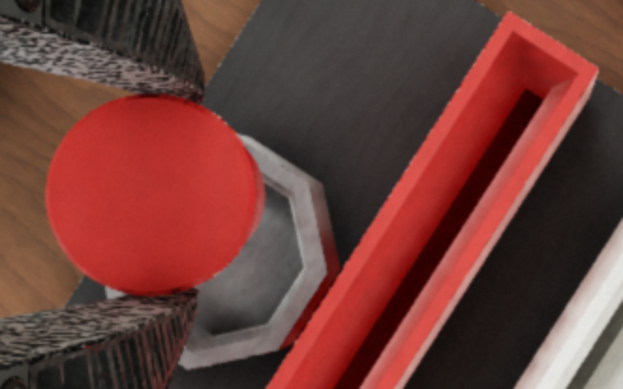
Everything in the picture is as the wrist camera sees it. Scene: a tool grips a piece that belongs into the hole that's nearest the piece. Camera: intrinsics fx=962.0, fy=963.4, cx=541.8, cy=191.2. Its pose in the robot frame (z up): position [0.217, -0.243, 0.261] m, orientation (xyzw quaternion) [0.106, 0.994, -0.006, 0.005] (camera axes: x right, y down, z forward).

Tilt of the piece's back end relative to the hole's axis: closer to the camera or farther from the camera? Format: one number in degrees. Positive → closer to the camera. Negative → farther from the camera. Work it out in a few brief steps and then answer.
If it were straight, the piece would be seen about 21° from end-on
It's seen about 14° from end-on
Its back end leans 21 - 14 = 7° closer to the camera, so its leading end points farther from the camera
Answer: +7

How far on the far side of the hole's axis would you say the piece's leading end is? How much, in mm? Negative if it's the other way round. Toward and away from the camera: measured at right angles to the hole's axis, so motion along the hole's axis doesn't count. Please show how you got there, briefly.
Leading end at (194, 195), hole at (210, 250)
Gap along the axis ≈ 10.9 mm
Pushed straight in, it lands at (211, 195)
Its miss has a component of 4.0 px closer to the camera
Scale that way ≈ 4.1 px/mm
Offset = 4.0 / 4.1 = 1.0 mm
Answer: -1.0

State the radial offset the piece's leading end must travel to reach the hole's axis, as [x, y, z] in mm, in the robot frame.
[3.0, 13.0, 0.0]

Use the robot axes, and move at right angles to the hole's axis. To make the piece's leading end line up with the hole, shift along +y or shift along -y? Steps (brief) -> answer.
Move down in the image ≈ 13.3 mm, along [0.15, 0.99, 0.00]
Move farther from the camera ≈ 1.0 mm, along [0.99, -0.15, 0.00]
y: 13.3 × 0.99 + 1.0 × -0.15 = 13.0 mm
Answer: +y

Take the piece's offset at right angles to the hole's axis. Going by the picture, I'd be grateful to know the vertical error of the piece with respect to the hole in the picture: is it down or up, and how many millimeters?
Up, 13.3 mm

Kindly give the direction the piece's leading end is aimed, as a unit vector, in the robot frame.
[0.11, -0.03, -0.99]

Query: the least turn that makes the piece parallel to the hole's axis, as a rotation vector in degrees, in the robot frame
[1, 6, 0]
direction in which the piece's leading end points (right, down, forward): [-0.10, 0.01, 0.99]
